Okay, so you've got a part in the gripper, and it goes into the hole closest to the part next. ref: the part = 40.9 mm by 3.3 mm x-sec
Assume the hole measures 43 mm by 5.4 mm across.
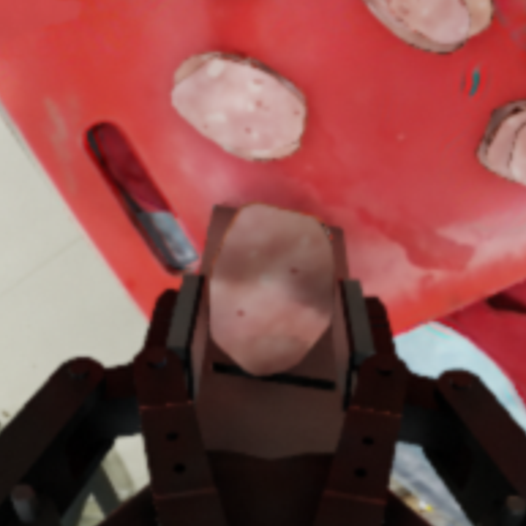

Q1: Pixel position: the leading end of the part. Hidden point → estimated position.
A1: (276, 371)

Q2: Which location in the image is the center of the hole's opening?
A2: (274, 377)

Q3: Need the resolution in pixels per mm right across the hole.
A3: 3.0

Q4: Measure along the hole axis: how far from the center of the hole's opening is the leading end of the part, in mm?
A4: 4.1 mm

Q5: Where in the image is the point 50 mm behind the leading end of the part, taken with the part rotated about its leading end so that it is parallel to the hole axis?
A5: (308, 245)

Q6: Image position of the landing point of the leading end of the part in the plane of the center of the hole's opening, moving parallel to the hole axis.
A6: (273, 380)

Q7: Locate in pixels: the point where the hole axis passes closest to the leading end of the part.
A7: (276, 368)

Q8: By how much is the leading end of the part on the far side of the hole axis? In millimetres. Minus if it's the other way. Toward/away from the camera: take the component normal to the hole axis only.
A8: -1.7

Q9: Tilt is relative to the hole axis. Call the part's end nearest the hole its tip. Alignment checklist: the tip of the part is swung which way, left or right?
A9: right

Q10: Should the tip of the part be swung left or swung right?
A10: It should be swung left.

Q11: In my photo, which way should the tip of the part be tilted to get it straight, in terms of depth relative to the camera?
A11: Toward the camera

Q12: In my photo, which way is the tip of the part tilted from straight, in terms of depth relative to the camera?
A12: Away from the camera

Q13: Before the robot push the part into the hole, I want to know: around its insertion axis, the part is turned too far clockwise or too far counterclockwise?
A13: Too far counterclockwise

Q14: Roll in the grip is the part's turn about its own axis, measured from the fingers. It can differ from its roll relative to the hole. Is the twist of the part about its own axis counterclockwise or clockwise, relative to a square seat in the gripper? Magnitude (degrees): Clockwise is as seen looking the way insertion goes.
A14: Counterclockwise, 19°
